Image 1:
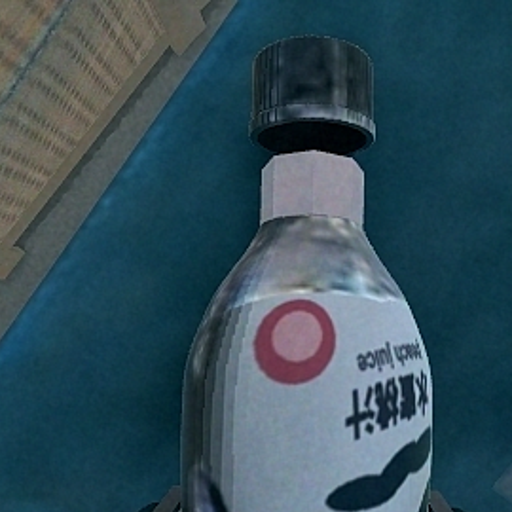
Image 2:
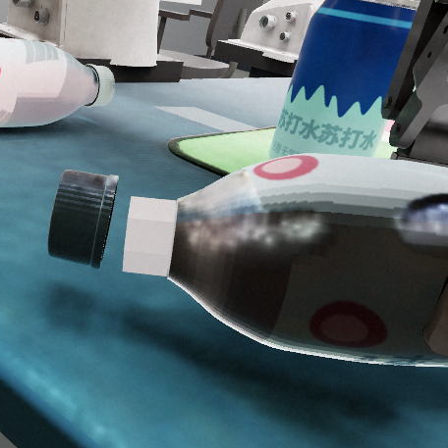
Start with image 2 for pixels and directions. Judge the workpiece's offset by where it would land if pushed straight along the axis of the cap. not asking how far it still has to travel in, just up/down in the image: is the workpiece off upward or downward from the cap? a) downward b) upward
a
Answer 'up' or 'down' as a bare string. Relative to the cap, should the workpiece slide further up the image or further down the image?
up
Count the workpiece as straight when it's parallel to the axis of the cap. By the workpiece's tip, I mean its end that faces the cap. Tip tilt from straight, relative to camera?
3° away from the camera.
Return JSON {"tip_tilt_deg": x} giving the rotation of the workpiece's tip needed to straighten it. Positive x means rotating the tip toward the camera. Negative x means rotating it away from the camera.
{"tip_tilt_deg": 3}
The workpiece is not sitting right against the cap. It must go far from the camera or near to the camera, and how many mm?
Near to the camera, by 1 mm.
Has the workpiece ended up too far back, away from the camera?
Yes
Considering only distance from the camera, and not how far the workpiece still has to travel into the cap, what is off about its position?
It is too far from the camera
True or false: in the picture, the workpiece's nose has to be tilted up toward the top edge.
True
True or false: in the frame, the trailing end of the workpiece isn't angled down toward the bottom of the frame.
True
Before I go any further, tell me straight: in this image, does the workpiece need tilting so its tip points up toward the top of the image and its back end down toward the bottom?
Yes
